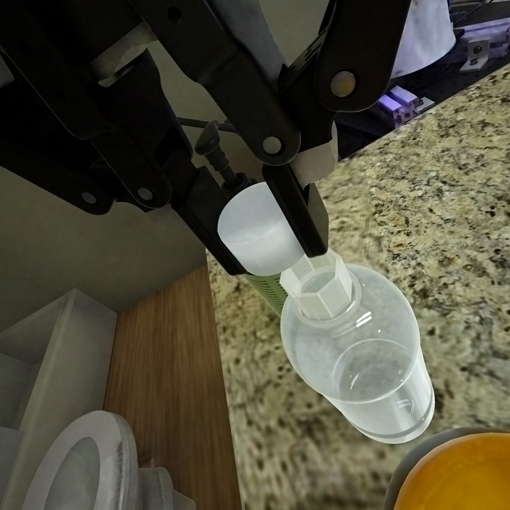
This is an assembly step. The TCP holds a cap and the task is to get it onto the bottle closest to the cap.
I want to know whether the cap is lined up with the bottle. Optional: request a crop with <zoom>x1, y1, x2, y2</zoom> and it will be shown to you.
<zoom>200, 170, 360, 330</zoom>
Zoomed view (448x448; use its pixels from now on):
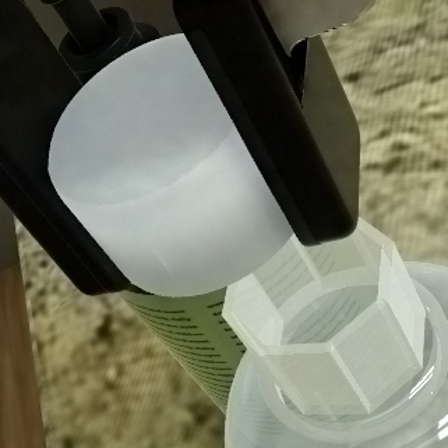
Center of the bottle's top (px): [305, 279]
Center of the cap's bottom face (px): [209, 206]
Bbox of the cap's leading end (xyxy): [114, 125, 313, 298]
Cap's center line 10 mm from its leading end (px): [175, 157]
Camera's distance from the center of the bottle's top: 11.0 cm
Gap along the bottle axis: 8.5 mm
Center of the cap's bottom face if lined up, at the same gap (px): [281, 240]
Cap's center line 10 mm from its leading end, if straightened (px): [176, 157]

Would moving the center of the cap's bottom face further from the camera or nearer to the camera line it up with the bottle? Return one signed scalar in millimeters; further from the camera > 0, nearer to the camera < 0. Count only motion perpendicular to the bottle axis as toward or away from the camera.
-12.3

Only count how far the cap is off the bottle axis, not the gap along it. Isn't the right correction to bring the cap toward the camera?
Yes

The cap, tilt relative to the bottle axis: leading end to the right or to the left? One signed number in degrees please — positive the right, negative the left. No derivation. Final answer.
0

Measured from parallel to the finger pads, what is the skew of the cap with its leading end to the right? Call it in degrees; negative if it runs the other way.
0
